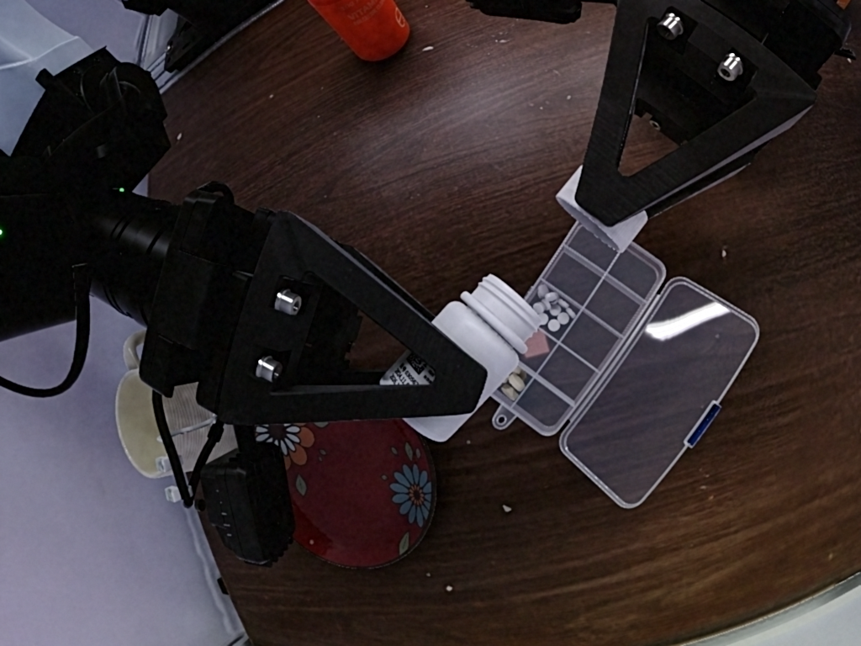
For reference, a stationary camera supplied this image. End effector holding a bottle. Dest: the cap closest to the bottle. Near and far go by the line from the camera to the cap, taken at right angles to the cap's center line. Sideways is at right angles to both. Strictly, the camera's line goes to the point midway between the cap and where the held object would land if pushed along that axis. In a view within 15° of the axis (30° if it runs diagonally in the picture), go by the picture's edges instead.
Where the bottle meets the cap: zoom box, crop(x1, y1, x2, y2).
crop(420, 170, 710, 460)
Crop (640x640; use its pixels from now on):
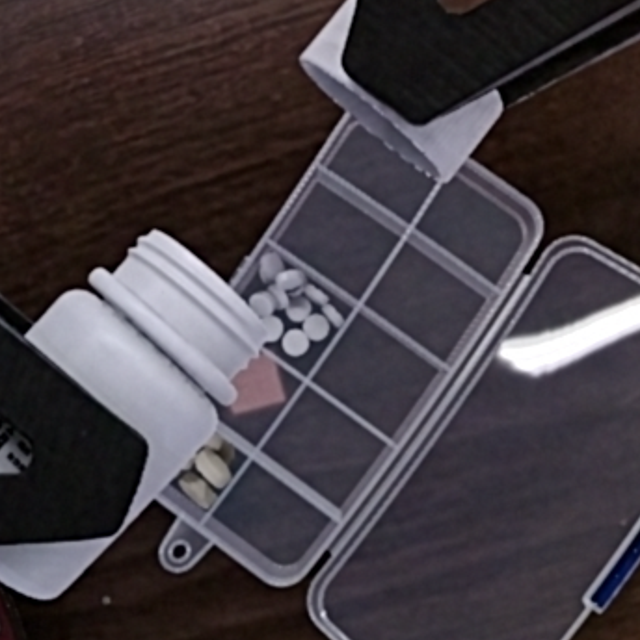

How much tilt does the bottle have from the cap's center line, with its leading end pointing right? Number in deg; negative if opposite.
1.7

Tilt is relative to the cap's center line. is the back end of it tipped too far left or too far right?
left

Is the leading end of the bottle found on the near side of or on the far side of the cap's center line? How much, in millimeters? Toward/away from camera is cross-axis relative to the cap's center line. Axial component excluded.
Unclear from this view: somewhere between 1.0 mm to the near side and 10.0 mm to the far side. A closer look or another angle would help.

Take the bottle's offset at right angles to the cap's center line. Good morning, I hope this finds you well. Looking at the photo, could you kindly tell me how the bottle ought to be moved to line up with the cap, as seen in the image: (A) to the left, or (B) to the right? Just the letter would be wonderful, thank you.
B

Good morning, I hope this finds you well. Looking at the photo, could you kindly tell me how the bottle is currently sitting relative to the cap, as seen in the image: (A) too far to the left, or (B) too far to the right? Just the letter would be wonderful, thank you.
A

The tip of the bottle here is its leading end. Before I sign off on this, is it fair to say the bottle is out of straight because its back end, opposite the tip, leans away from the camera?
No

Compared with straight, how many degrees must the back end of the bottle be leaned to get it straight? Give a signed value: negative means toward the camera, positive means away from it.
+13.4°

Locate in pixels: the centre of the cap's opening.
(372, 120)

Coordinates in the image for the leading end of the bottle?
(212, 282)

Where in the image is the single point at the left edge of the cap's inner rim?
(304, 64)

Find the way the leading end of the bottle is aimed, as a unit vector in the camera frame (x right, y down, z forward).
[0.67, -0.74, -0.08]

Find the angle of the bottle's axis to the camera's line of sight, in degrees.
84.1°

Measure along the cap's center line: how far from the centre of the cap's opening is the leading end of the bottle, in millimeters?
36.0 mm

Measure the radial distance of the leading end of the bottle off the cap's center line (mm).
3.2 mm
